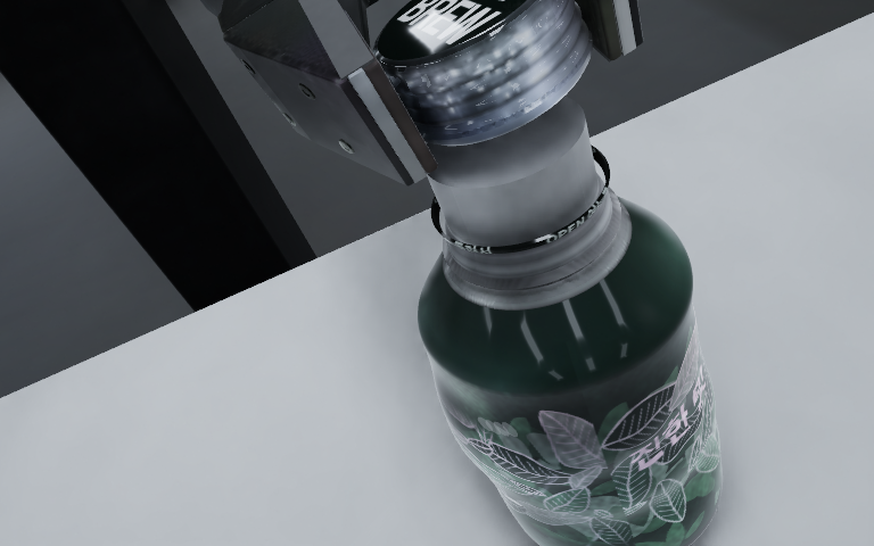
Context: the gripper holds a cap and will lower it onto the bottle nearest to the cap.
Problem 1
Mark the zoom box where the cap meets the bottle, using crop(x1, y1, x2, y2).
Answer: crop(320, 0, 670, 350)
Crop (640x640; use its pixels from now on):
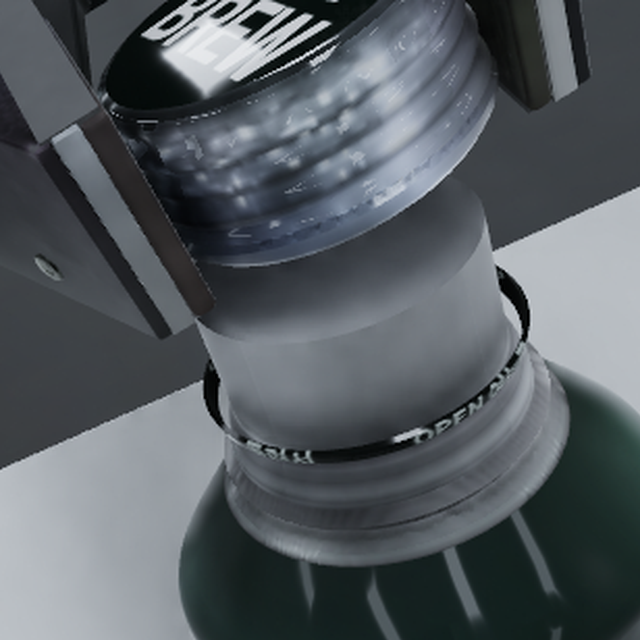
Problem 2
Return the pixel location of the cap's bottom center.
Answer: [326, 157]
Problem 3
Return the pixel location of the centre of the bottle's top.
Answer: [330, 249]
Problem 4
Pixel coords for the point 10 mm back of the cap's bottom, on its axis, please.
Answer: [289, 75]
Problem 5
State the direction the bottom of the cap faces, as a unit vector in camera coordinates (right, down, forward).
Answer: [0.44, 0.66, 0.61]
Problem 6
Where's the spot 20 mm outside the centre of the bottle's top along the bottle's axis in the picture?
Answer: [280, 79]
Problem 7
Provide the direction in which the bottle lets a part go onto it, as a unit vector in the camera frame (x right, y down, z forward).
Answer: [0.31, 0.71, 0.63]
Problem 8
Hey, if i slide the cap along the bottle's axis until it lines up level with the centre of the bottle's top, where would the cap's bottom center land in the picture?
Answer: [347, 231]
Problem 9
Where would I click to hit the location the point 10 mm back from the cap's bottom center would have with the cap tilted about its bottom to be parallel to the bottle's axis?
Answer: [301, 69]
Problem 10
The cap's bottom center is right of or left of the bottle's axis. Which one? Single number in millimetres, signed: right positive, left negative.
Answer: +2.3
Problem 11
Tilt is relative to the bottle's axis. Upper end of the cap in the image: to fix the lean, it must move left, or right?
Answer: right
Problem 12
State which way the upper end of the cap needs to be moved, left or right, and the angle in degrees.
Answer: Right, 7.8 degrees
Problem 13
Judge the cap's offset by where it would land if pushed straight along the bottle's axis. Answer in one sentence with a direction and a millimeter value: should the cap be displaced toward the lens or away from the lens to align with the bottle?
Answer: It should be displaced 2.7 mm toward the lens.
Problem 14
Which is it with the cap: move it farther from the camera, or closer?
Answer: Move it closer to the camera, 2.7 mm.
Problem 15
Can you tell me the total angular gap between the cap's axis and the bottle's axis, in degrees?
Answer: 7.9
